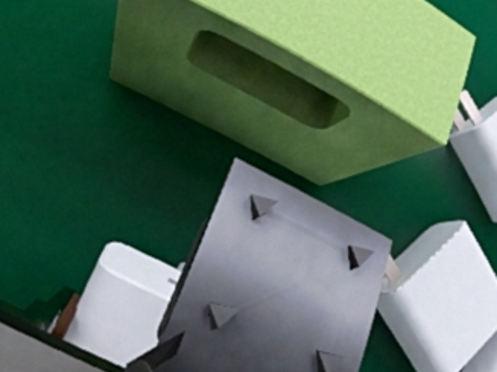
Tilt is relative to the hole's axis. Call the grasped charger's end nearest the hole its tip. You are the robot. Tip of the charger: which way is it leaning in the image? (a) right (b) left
a
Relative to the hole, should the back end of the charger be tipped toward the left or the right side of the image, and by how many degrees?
Toward the right side, 3 degrees
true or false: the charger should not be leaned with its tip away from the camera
false
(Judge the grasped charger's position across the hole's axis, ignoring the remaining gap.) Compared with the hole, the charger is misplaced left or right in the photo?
Right
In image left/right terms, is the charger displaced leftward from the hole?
No
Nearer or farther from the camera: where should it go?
nearer
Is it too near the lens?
No
